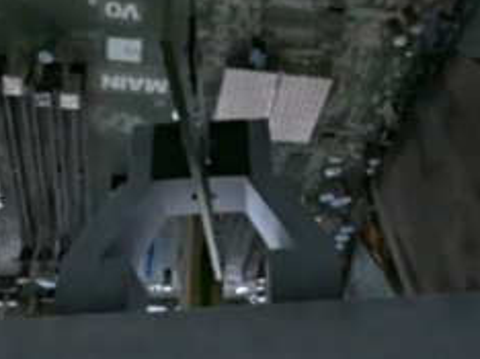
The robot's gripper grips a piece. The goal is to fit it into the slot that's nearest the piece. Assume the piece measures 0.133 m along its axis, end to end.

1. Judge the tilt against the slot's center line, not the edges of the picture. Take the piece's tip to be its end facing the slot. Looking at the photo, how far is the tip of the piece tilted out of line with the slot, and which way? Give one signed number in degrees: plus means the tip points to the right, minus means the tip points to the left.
8°
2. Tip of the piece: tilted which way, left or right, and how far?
8° to the right
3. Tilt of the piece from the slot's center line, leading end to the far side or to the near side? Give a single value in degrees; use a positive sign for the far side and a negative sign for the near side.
17
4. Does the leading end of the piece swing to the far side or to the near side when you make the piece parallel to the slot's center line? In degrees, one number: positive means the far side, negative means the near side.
-17
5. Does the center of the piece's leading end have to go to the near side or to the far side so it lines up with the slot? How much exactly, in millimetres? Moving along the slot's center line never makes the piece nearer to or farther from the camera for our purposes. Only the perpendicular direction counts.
3 mm to the far side
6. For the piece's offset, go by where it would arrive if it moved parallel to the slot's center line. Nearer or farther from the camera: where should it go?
farther
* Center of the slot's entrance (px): [206, 274]
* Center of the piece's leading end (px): [219, 237]
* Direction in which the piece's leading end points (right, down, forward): [0.01, 0.53, 0.85]
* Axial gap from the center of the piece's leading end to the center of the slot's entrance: 33 mm
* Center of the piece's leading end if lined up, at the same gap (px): [218, 231]
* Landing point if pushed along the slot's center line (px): [207, 281]
